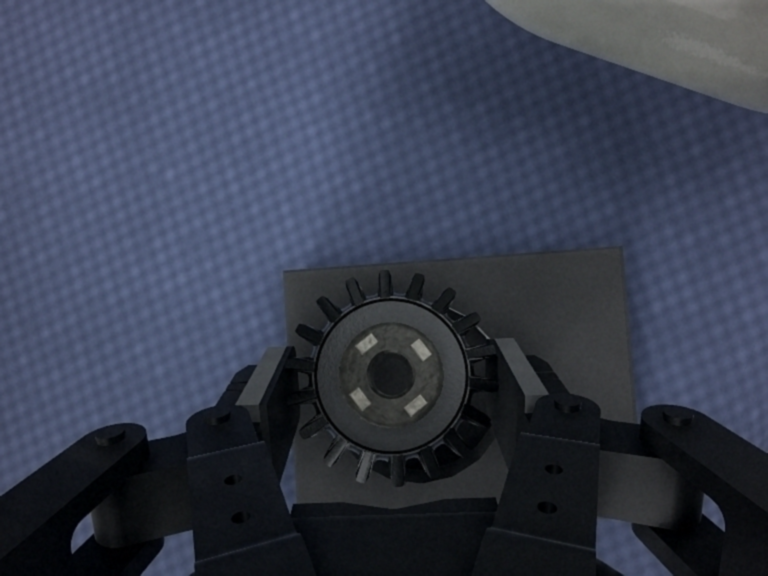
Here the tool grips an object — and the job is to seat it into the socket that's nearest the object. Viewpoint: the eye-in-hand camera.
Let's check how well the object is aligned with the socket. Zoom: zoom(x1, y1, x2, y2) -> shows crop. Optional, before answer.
zoom(220, 190, 580, 550)
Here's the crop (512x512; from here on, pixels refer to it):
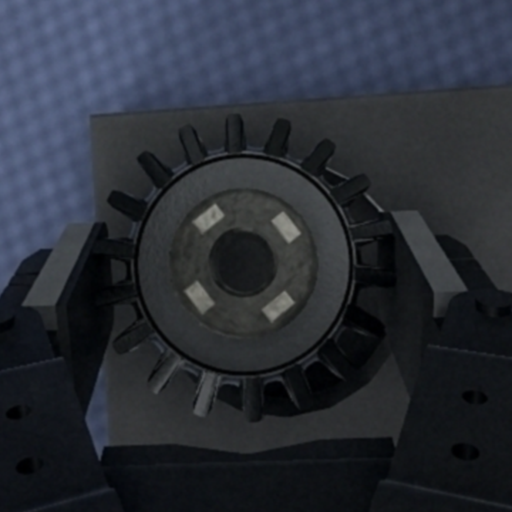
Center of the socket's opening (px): (278, 286)
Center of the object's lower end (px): (244, 265)
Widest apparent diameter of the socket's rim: 261 px
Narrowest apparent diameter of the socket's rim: 254 px
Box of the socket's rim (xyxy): [151, 157, 407, 417]
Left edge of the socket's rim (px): (150, 285)
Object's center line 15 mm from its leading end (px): (243, 263)
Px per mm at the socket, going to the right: 4.9
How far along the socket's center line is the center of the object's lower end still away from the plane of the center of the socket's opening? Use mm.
Hard to tell when looking along the axis: roughly 3 to 21 mm. A look from the side would settle it.
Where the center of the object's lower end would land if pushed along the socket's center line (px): (247, 259)
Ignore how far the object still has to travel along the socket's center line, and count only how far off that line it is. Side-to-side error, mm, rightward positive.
-6.3 mm
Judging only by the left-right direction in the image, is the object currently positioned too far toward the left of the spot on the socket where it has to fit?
Yes
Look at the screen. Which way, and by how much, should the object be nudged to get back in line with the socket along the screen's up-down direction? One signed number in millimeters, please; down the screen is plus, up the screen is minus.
+5.4 mm
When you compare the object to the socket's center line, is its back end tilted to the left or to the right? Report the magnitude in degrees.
Right, 3.1°
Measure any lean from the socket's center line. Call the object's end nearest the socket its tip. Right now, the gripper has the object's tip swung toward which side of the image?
Left
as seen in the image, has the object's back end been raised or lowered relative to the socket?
it's been raised.
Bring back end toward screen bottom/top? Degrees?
Toward screen bottom, 8.7°
